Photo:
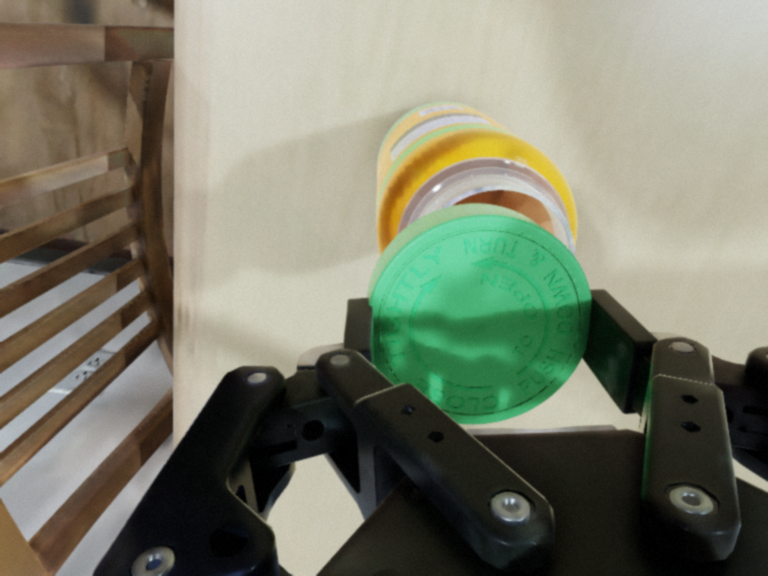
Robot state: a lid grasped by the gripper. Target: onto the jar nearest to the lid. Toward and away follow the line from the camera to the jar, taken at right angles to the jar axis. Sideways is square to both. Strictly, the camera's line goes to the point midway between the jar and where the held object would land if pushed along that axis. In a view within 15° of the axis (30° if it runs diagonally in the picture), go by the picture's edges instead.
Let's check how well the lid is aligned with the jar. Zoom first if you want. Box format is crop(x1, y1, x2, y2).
crop(260, 30, 710, 480)
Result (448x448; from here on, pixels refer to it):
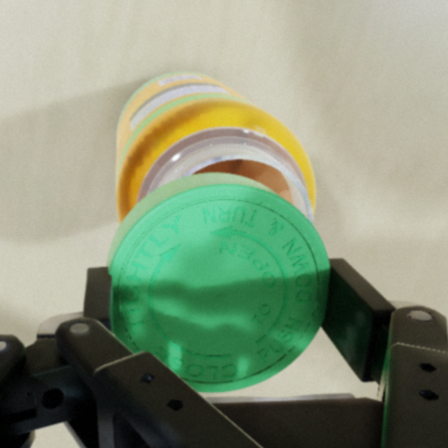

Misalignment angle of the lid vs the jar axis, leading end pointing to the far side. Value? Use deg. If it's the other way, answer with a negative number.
6

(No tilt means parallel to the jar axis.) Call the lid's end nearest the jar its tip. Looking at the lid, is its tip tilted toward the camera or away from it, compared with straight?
away

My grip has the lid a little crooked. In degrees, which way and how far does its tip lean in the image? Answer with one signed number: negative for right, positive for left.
4°

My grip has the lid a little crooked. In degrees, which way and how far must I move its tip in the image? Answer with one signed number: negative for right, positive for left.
-4°

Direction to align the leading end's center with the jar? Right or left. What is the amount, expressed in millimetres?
right, 13.4 mm

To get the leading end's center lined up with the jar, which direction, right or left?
right

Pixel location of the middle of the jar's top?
(232, 234)

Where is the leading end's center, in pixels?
(208, 275)

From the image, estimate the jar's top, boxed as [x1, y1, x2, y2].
[152, 155, 314, 303]

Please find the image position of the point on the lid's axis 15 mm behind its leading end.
(216, 292)

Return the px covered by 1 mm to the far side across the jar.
2.4

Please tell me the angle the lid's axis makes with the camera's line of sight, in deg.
23 degrees

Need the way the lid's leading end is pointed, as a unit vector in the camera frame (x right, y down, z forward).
[-0.02, -0.32, 0.95]

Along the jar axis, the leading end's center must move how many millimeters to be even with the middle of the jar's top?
25.4 mm

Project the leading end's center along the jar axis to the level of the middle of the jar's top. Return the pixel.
(198, 244)
